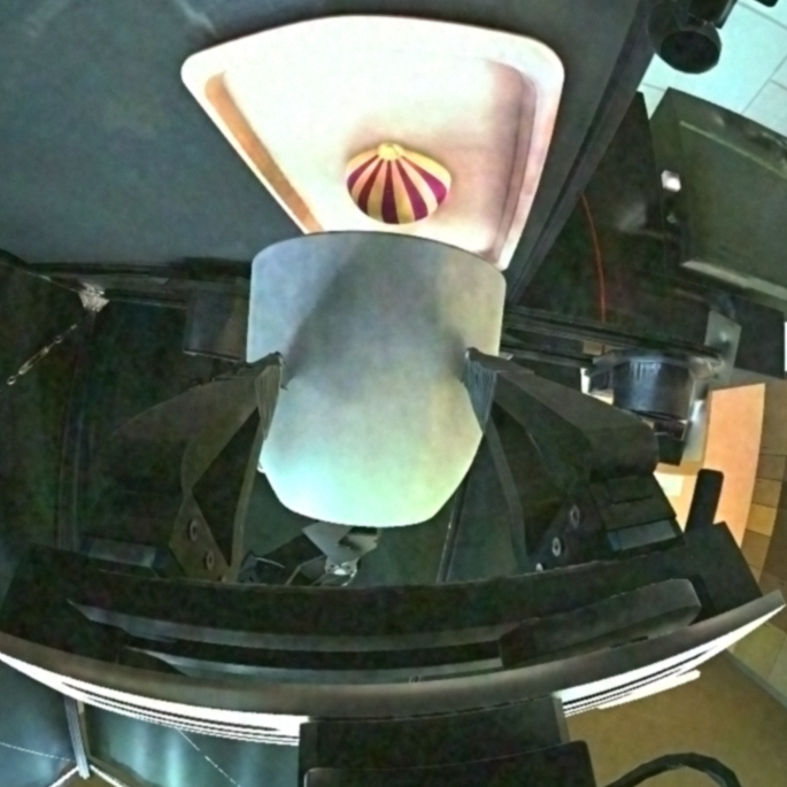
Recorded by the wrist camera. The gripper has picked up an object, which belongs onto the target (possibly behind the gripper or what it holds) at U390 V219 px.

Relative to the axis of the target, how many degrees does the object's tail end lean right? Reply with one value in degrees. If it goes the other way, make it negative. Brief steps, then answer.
Leading end at (378, 279)
50 mm back along its center line: (370, 379)
If it were straight, that would be at (360, 378)
The difference has a component of 9.3 px right
At about 2.09 px/mm, that's 9.3 / 2.09 = 4.4 mm
Its tail end leans asin(4.4 / 50) = 5° that way, so its leading end points left
So: 5
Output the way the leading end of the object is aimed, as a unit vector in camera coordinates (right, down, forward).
[0.09, -0.99, 0.09]
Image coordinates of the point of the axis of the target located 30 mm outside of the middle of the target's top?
(380, 272)
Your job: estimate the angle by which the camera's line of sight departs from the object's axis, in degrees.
72 degrees
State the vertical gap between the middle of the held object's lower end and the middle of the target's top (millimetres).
33.1 mm
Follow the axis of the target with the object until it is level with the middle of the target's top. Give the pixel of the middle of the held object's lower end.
(389, 220)
